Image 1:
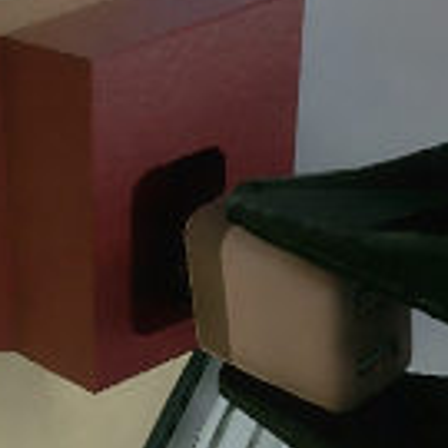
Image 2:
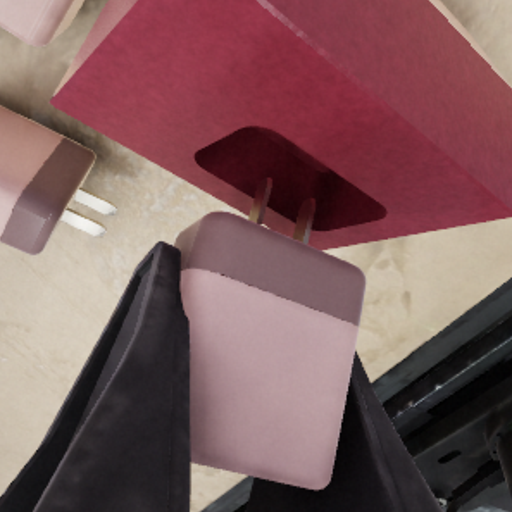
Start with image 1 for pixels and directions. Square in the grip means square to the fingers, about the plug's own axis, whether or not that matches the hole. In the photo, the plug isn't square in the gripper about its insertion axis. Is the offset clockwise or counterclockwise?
Counterclockwise
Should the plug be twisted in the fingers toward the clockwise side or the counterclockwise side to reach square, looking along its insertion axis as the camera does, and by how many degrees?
the clockwise side, 10 degrees
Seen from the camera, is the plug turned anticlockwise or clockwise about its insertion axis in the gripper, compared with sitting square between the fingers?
Anticlockwise
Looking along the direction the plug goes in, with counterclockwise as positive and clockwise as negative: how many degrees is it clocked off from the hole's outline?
11°
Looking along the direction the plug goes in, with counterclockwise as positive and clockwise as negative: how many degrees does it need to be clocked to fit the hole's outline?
-11°
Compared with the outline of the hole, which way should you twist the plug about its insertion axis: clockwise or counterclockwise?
Twist it clockwise.
